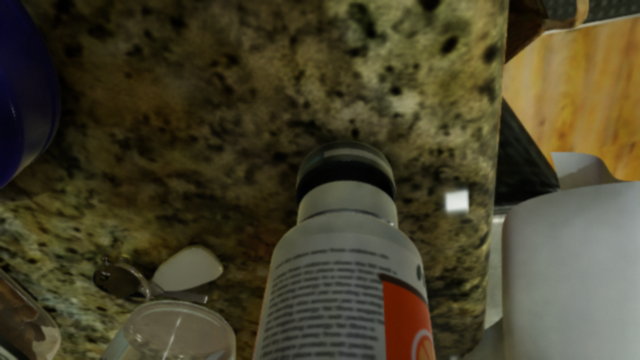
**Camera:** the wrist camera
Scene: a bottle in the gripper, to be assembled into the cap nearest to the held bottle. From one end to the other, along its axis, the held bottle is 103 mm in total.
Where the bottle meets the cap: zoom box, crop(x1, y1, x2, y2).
crop(140, 30, 470, 360)
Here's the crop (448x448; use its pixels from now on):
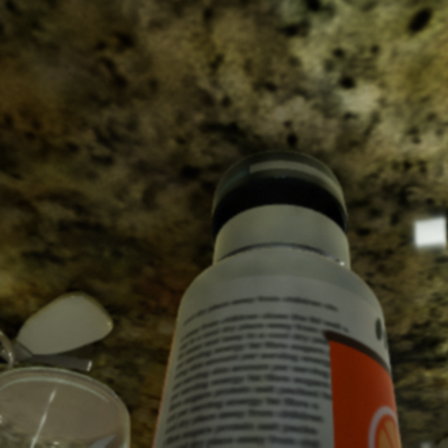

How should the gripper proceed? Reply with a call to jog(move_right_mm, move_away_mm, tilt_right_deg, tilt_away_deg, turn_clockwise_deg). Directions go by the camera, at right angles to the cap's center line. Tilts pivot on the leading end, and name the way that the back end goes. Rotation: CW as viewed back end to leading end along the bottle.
jog(-0.7, 0.3, 2, -6, 0)

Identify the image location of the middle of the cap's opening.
(278, 231)

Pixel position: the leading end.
(281, 250)

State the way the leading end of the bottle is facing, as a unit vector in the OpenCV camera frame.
[0.07, -0.71, 0.70]

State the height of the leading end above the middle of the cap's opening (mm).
8.2 mm

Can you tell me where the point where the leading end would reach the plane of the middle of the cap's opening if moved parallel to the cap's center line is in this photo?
(280, 231)
